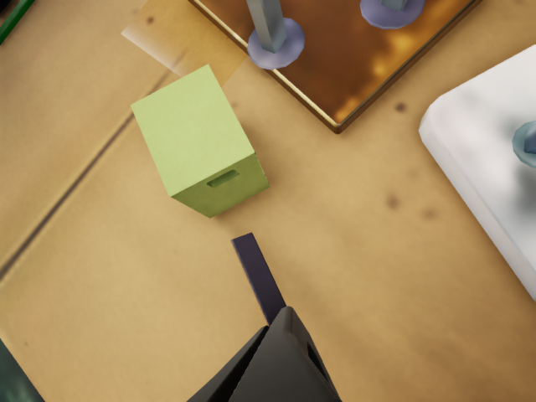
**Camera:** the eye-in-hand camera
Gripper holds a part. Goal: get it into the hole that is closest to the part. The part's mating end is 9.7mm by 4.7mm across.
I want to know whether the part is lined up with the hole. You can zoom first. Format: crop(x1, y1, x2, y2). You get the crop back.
crop(90, 170, 290, 370)
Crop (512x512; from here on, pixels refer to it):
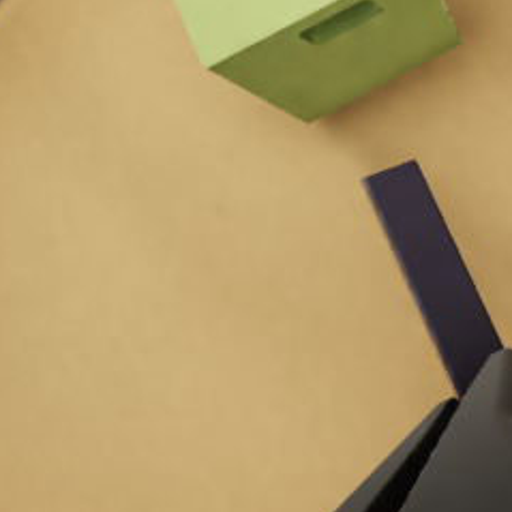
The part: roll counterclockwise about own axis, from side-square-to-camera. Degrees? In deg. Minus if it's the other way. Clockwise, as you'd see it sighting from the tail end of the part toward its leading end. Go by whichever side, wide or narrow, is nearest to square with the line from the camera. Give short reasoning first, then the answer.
Across its leading end, its midline runs from (359, 179) to (414, 158)
Square to the camera, that would run from (359, 181) to (415, 155)
So it's rolled about 18° clockwise
=> -18
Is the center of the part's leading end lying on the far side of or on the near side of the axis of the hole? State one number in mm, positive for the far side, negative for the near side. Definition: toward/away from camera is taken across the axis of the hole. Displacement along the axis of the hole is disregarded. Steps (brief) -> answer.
Leading end at (387, 168), hole at (341, 22)
Gap along the axis ≈ 26.2 mm
Pushed straight in, it lands at (319, 25)
Its miss has a component of 6.6 px to the near side
Scale that way ≈ 2.35 px/mm
Offset = 6.6 / 2.35 = 2.8 mm
=> -2.8
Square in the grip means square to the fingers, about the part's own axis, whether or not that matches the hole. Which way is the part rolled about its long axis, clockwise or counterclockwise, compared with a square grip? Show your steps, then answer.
Across its leading end, its midline runs from (359, 179) to (414, 158)
Square in the fingers, that would run from (361, 182) to (413, 154)
So it's rolled about 36° clockwise
=> clockwise
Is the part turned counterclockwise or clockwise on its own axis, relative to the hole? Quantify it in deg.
26 degrees clockwise
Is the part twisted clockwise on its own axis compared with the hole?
yes
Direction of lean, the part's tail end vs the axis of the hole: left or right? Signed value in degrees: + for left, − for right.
1
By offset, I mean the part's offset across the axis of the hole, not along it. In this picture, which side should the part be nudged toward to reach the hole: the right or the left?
It should be nudged toward the right.
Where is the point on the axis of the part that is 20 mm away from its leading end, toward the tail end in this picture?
(441, 289)
